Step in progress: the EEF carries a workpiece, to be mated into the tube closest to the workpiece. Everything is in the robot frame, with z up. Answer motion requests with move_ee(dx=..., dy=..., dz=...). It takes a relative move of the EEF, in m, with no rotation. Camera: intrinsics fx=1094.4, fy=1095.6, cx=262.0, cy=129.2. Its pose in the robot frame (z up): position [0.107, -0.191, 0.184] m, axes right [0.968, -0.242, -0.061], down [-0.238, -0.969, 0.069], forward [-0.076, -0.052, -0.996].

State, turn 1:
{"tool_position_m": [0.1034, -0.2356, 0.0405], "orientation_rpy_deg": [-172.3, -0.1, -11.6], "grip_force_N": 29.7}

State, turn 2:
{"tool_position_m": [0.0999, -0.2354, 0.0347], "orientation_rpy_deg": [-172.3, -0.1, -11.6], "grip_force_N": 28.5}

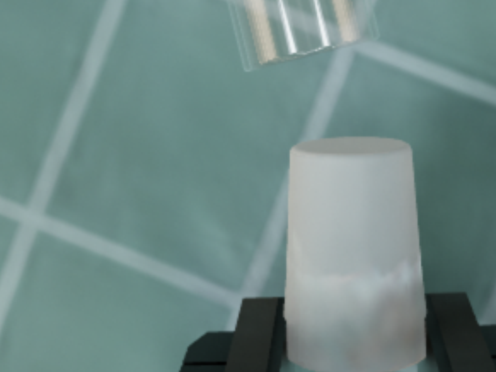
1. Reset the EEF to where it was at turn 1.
move_ee(dx=0.0035, dy=-0.0002, dz=0.0058)
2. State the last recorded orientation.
[-172.3, -0.1, -11.6]
